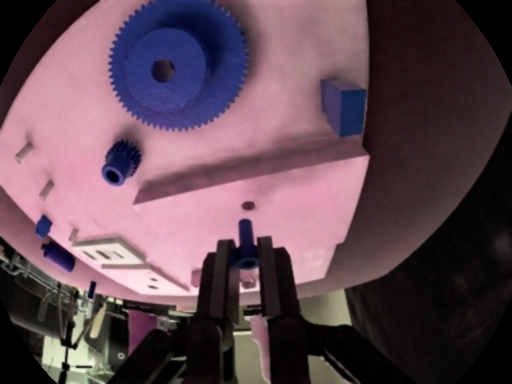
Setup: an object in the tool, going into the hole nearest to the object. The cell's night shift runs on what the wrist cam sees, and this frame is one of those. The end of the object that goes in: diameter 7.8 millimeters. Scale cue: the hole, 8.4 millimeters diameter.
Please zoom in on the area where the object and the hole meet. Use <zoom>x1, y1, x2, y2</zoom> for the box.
<zoom>200, 190, 300, 290</zoom>
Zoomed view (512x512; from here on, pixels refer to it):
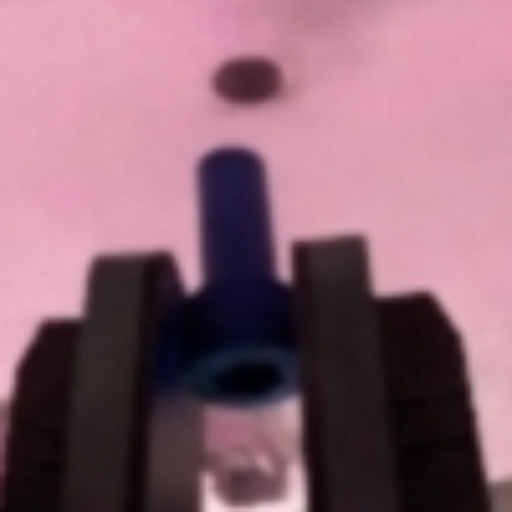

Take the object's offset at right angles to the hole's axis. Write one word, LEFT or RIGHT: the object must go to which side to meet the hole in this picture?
RIGHT

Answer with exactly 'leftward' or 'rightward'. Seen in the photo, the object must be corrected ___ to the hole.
rightward

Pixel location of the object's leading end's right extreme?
(266, 164)

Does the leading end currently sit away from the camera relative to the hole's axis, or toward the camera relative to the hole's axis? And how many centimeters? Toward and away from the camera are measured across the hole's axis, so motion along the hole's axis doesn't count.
Toward, 0.03 cm

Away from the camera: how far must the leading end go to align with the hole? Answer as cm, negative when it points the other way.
0.03

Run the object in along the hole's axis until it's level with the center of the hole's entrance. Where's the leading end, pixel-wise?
(225, 82)

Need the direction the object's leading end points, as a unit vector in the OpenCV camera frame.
[-0.10, -0.62, 0.78]

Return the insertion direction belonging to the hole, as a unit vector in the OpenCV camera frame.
[-0.09, -0.71, 0.69]

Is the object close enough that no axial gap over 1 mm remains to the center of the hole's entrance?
No

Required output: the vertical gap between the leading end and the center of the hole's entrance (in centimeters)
1.22 cm

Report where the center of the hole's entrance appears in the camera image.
(248, 82)

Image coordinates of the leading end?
(230, 167)

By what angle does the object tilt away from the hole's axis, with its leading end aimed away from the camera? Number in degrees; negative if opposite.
7

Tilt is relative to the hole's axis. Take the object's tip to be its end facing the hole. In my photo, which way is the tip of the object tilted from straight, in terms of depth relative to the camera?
Away from the camera
